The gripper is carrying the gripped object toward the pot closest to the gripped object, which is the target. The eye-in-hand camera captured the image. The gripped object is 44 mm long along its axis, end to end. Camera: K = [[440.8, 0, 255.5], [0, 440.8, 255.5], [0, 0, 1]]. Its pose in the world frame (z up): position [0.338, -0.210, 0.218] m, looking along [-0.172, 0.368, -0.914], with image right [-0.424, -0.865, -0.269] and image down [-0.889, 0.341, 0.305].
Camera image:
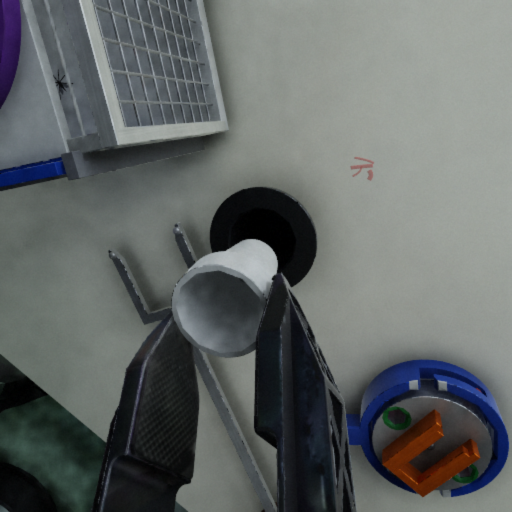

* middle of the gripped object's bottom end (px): (253, 262)
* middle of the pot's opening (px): (261, 242)
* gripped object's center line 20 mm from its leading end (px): (240, 282)
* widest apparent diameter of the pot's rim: 67 px
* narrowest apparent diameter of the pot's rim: 62 px
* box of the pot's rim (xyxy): [229, 209, 294, 274]
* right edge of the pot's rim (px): (294, 245)
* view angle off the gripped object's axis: 26°
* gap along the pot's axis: 22.1 mm
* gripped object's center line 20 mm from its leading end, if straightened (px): (238, 279)
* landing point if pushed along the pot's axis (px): (266, 246)
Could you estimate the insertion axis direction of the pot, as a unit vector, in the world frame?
[0.00, 0.00, -1.00]
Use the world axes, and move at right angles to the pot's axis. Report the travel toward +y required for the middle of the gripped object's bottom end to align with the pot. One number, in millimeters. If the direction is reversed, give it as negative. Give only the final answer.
+1.5
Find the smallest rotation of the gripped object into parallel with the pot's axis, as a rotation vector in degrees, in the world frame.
[0, 3, 0]
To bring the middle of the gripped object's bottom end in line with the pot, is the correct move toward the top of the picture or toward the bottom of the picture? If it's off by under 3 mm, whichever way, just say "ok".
ok
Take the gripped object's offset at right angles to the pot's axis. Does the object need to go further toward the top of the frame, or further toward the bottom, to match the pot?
Further toward the top
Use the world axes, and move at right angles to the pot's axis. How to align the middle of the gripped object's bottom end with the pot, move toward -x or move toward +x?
+x
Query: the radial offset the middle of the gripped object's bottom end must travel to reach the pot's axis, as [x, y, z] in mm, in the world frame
[2.8, 1.5, 0.0]
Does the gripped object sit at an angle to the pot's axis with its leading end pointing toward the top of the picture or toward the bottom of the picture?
up
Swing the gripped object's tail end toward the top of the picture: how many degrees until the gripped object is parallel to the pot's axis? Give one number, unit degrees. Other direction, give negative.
+3
